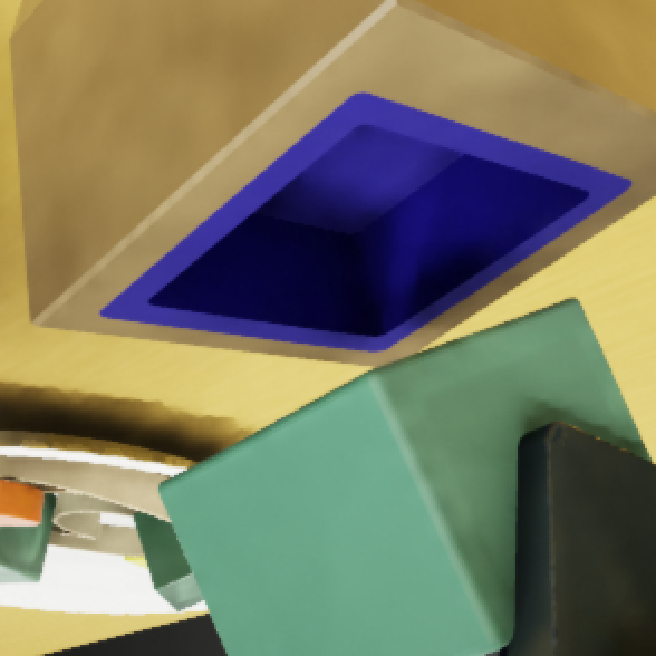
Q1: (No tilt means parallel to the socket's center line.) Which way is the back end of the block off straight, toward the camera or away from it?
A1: Away from the camera, by 19°.
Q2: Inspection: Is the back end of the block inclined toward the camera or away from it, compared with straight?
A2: The back end is inclined 19° away from the camera.
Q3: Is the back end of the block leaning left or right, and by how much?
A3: Right, 10°
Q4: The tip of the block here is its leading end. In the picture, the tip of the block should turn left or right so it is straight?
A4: right
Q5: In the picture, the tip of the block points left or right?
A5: left
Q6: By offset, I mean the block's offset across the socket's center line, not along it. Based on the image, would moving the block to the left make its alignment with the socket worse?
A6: Yes
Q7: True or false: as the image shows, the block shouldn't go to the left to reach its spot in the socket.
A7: True
